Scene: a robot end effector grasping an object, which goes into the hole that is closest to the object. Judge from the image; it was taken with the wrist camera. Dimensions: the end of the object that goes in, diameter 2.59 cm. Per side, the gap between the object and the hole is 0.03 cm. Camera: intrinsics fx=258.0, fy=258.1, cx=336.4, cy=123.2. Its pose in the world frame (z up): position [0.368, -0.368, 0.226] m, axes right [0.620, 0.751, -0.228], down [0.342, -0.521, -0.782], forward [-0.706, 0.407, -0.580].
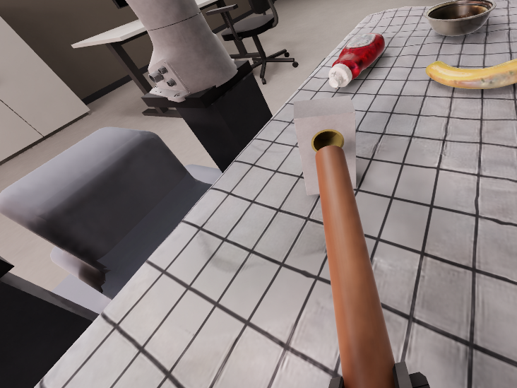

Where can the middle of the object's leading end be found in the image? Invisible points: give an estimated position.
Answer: [329, 154]
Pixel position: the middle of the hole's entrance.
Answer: [327, 142]
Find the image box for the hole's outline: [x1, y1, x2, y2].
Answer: [313, 131, 341, 153]
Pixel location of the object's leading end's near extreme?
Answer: [328, 144]
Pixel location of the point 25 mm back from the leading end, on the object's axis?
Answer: [333, 177]
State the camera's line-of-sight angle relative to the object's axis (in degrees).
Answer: 49
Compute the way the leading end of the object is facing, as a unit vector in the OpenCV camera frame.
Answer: [-0.16, -0.65, 0.74]
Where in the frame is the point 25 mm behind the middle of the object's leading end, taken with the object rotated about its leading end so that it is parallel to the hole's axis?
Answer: [333, 175]
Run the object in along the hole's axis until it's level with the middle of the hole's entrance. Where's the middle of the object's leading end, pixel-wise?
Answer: [327, 142]
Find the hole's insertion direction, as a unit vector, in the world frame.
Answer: [-0.85, 0.53, 0.00]
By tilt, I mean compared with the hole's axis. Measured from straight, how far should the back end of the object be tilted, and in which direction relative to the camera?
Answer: 7°, toward the camera
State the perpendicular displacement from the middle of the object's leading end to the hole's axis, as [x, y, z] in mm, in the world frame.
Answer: [0.0, 0.1, -0.3]
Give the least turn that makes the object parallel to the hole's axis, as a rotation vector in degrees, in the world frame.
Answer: [-4, -6, 0]
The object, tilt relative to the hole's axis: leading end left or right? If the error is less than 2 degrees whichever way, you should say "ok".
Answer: ok
